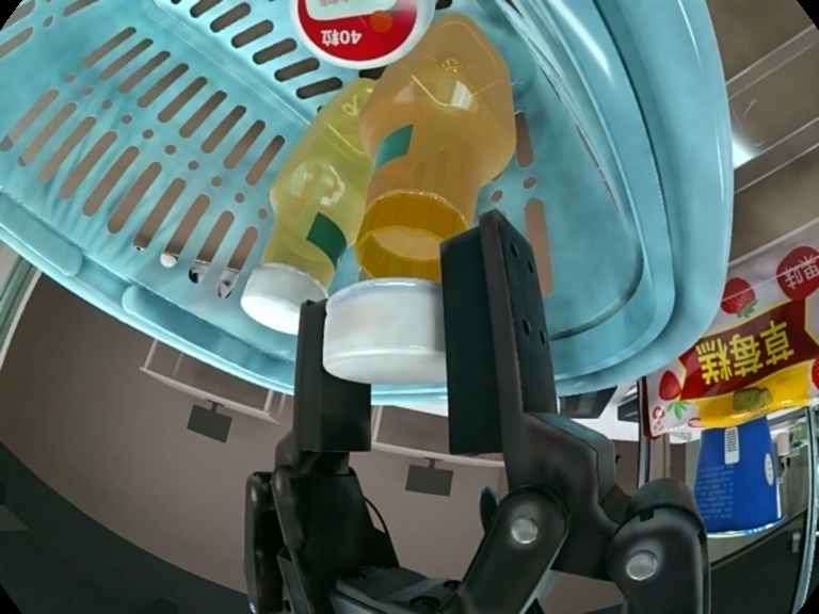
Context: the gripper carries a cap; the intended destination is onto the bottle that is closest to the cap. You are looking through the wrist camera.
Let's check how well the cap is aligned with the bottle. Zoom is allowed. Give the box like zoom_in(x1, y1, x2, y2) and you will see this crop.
zoom_in(210, 140, 480, 410)
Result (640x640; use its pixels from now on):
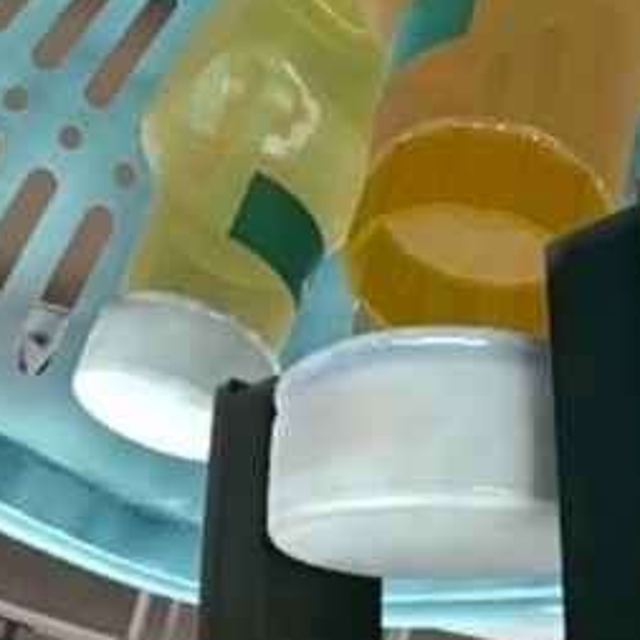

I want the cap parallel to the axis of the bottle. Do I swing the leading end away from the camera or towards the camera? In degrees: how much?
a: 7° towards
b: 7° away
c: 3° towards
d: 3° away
d

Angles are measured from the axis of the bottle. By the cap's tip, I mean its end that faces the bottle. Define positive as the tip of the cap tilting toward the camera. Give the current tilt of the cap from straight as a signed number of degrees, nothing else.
3

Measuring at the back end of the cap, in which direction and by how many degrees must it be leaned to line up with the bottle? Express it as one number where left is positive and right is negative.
+11°

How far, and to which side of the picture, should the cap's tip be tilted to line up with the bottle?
11° to the right

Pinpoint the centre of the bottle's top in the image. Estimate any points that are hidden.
(470, 292)

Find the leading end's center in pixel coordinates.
(447, 405)

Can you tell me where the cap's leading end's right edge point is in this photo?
(613, 411)

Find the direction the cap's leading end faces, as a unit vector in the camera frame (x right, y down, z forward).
[-0.01, -0.92, 0.40]

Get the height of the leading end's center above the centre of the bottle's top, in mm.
16.3

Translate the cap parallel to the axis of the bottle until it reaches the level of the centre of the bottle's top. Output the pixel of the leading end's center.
(471, 290)

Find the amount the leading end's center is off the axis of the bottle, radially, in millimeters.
0.4
